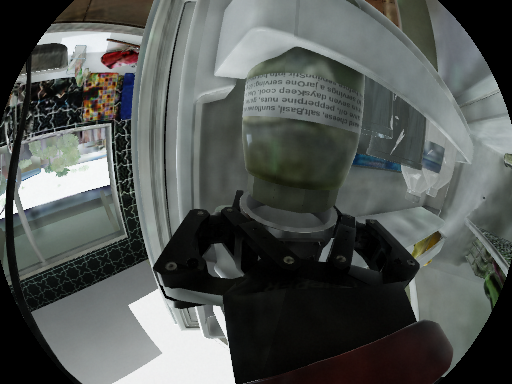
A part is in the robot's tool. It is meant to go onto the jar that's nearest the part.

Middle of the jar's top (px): x=291, y=193
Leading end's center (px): x=289, y=203
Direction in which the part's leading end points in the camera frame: [0.10, -0.92, -0.37]
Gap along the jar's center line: 6.2 mm
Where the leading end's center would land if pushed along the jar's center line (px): x=291, y=196
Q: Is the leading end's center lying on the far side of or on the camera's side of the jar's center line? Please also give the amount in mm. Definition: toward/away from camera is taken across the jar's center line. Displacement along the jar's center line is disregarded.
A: Hard to tell from this view: somewhere between 13.0 mm to the camera's side and 3.0 mm to the camera's side. A closer look or another angle would help.
